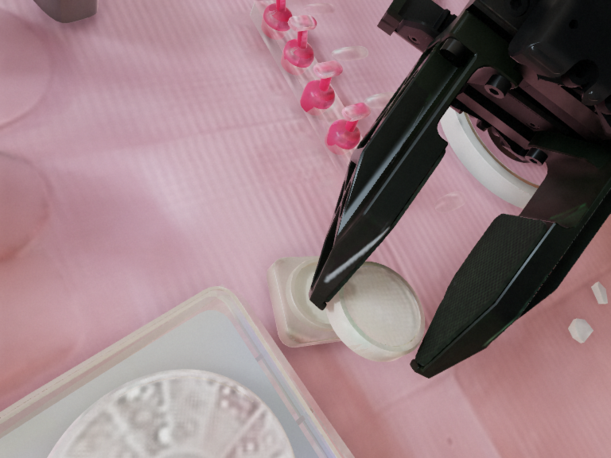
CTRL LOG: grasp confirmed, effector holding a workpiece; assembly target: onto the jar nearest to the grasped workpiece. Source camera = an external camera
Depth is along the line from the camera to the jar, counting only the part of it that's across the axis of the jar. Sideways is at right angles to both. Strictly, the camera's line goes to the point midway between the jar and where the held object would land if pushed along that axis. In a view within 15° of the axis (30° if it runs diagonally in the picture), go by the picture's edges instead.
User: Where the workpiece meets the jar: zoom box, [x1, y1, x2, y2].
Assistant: [230, 230, 450, 450]
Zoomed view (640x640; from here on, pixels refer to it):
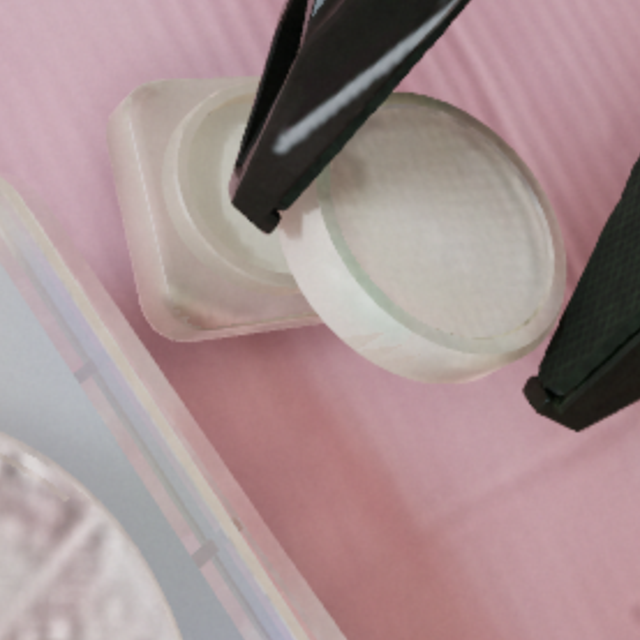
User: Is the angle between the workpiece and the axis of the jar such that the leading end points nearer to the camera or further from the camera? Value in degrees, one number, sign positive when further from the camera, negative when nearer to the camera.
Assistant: -9
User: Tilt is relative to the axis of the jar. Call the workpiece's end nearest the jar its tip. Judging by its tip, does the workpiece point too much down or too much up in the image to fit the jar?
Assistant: down
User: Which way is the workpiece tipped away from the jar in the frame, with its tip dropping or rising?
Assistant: dropping
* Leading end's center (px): [407, 242]
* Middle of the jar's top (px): [279, 181]
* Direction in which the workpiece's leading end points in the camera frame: [-0.45, 0.54, 0.71]
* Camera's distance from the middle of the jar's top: 16.0 cm
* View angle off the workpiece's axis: 44°
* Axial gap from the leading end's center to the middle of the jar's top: 17.9 mm
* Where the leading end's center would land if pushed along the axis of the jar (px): [330, 285]
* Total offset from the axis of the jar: 13.2 mm
